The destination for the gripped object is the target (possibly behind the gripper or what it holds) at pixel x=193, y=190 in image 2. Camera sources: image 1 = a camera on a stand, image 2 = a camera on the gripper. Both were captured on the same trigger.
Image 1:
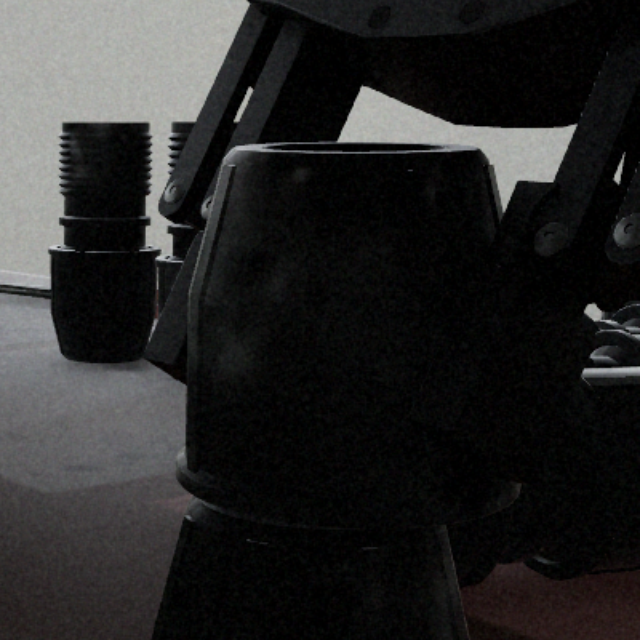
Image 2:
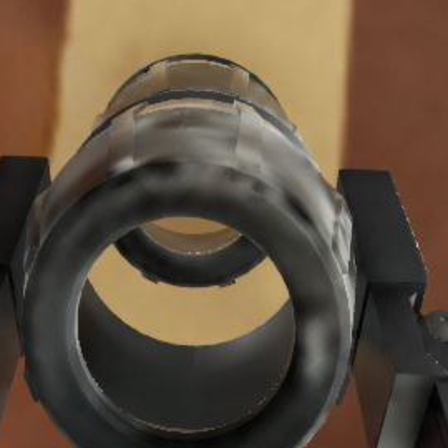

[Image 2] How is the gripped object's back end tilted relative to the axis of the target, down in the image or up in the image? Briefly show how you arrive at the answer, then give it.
Leading end at (192, 226)
30 mm back along its center line: (188, 282)
If it were straight, that would be at (192, 289)
The difference has a component of 6.6 px up in the image
At about 7.94 px/mm, that's 6.6 / 7.94 = 0.8 mm
Its back end leans asin(0.8 / 30) = 2° that way, so its leading end points down in the image
=> Up

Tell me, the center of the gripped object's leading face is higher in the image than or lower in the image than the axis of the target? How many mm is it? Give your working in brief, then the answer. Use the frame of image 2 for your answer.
Leading end at (192, 226), target at (193, 190)
Gap along the axis ≈ 1.9 mm
Pushed straight on, it lands at (192, 223)
Its miss has a component of 33.1 px down in the image
Scale that way ≈ 5.79 px/mm
Offset = 33.1 / 5.79 = 5.7 mm
=> Lower, 5.7 mm

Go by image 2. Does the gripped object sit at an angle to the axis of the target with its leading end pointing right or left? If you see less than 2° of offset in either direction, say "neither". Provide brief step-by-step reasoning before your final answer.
Leading end at (192, 226)
30 mm back along its center line: (188, 282)
If it were straight, that would be at (192, 289)
The difference has a component of 4.4 px left
At about 7.94 px/mm, that's 4.4 / 7.94 = 0.6 mm
Its back end leans asin(0.6 / 30) = 1° that way, so its leading end points right
=> neither

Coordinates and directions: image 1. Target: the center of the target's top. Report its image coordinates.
(313, 498)

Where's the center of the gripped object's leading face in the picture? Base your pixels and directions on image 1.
(343, 479)

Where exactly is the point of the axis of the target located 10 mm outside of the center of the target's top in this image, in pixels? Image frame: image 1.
(316, 427)

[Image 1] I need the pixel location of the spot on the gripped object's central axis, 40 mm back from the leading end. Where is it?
(352, 192)

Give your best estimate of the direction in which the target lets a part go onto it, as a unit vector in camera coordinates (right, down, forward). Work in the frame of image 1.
[0.00, 0.99, 0.15]

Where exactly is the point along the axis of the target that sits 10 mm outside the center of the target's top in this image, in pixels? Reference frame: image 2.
(193, 204)

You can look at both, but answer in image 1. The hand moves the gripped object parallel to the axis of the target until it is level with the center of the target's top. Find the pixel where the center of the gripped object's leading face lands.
(343, 492)

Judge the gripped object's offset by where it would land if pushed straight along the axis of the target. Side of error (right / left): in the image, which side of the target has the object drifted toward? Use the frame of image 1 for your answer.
Right
